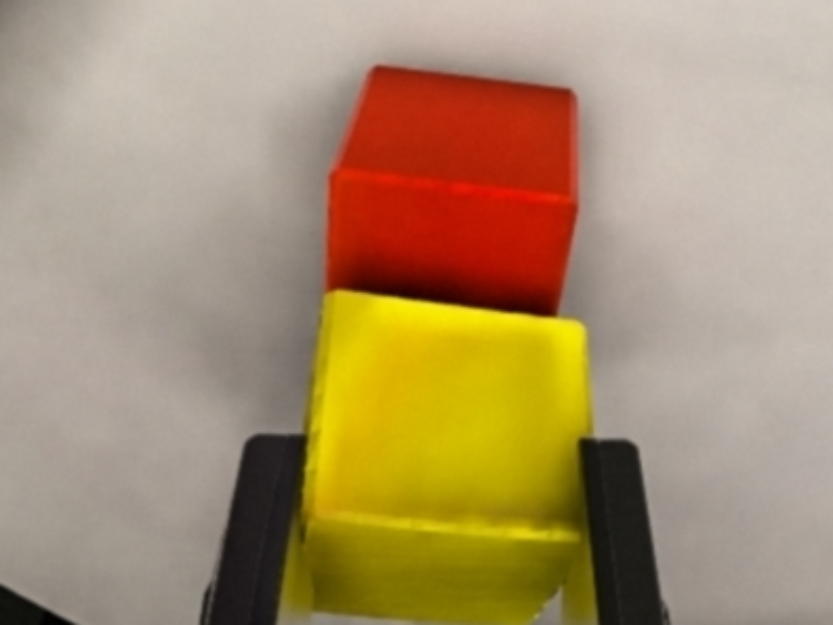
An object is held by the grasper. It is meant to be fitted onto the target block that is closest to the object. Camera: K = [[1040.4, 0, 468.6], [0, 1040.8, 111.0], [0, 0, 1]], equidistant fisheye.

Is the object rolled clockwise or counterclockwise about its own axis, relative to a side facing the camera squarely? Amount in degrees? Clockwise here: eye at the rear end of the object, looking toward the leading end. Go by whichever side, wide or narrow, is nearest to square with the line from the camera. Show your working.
Across its leading end, its midline runs from (313, 355) to (553, 384)
Square to the camera, that would run from (312, 366) to (557, 373)
So it's rolled about 10° clockwise
=> Clockwise, 10°
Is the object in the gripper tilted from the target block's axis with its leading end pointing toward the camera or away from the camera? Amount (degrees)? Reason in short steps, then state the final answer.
Leading end at (435, 371)
20 mm back along its center line: (432, 518)
If it were straight, that would be at (415, 494)
The difference has a component of 26.0 px away from the camera
At about 5.52 px/mm, that's 26.0 / 5.52 = 4.7 mm
Its rear end leans asin(4.7 / 20) = 14° that way, so its leading end points toward the camera
=> Toward, 14°
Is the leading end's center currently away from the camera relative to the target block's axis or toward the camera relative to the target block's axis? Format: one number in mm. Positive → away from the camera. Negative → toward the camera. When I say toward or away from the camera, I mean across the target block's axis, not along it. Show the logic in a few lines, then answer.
Leading end at (435, 371), target block at (442, 284)
Gap along the axis ≈ 5.6 mm
Pushed straight on, it lands at (440, 341)
Its miss has a component of 55.8 px away from the camera
Scale that way ≈ 6.05 px/mm
Offset = 55.8 / 6.05 = 9.2 mm
=> 9.2
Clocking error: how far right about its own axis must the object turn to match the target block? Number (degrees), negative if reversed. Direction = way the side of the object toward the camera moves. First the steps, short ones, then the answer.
Across its leading end, its midline runs from (313, 355) to (553, 384)
Matched to the target block, that would run from (312, 363) to (556, 376)
So it's rolled about 8° right
=> -8
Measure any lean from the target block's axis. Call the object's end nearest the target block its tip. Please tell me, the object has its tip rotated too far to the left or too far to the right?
Too far to the left.
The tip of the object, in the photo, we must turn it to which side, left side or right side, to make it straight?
right
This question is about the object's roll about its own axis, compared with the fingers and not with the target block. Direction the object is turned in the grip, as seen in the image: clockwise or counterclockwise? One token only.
clockwise
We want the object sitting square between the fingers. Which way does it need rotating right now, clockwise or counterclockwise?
It needs rotating counterclockwise, by 10°.
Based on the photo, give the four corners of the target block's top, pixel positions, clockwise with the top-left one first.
(325, 168), (581, 201), (545, 385), (322, 355)
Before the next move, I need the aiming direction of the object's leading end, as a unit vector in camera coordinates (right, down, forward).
[0.00, -0.69, 0.73]
